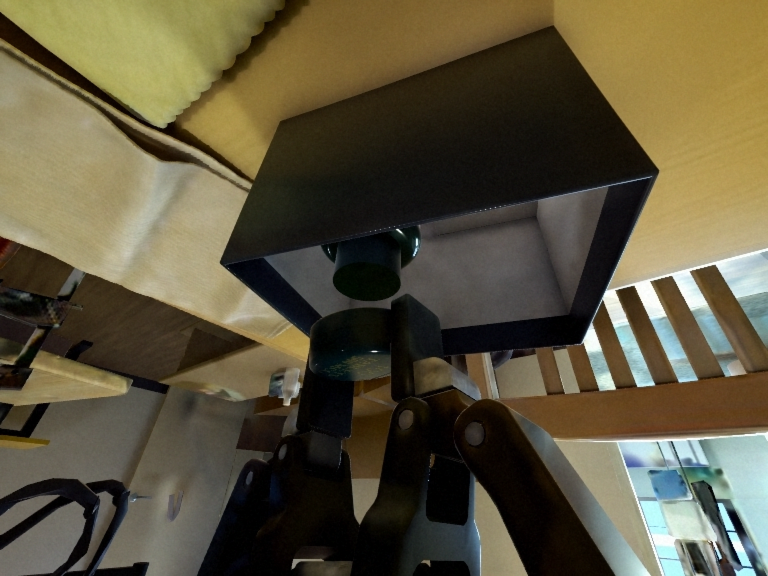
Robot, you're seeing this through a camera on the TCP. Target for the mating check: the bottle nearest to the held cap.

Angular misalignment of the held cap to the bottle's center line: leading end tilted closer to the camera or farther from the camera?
Closer
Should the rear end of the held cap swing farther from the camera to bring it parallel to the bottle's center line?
No
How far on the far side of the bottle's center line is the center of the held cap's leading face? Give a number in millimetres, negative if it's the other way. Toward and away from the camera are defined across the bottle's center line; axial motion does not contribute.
-5
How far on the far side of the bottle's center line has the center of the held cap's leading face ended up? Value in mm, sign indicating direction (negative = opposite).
-5
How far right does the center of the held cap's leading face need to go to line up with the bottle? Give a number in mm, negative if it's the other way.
1
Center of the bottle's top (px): (366, 283)
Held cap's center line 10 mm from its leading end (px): (363, 353)
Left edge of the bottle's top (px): (332, 280)
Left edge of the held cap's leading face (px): (310, 332)
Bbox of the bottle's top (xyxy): [332, 262, 400, 301]
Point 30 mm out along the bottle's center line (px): (361, 345)
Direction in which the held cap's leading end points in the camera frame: [-0.11, -0.86, 0.49]
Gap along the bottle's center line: 25 mm
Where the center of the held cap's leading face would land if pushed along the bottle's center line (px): (365, 276)
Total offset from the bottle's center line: 5 mm
